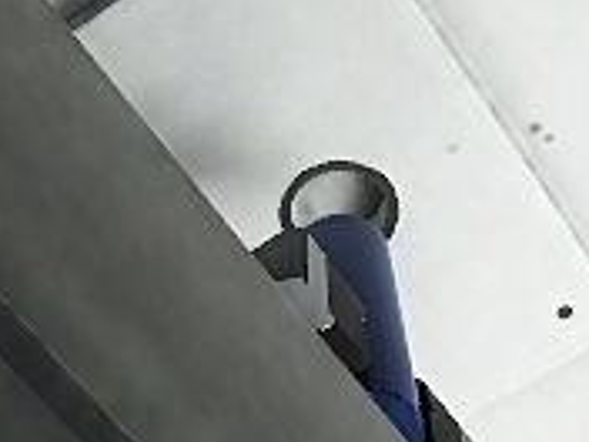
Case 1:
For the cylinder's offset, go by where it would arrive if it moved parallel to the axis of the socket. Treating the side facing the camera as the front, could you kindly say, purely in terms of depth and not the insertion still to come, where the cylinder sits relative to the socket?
In front of it
